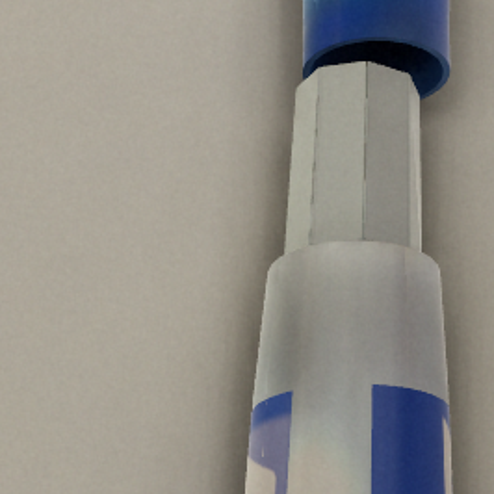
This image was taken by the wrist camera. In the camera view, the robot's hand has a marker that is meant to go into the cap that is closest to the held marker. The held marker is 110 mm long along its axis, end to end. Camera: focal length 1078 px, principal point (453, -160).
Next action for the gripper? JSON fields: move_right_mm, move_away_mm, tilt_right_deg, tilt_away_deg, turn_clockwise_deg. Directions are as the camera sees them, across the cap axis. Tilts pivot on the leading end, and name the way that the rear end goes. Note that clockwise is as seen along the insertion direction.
{"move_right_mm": 1.9, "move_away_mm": 0.4, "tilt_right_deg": 1, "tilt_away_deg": 2, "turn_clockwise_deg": 0}
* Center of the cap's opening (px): (376, 74)
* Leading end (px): (358, 92)
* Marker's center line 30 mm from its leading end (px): (350, 404)
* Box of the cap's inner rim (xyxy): [310, 41, 443, 104]
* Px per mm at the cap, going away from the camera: 4.5
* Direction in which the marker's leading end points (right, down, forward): [-0.04, -0.74, 0.67]
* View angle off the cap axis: 62°
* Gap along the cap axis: 2.3 mm
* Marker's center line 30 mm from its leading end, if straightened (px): (354, 408)
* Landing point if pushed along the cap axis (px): (358, 72)
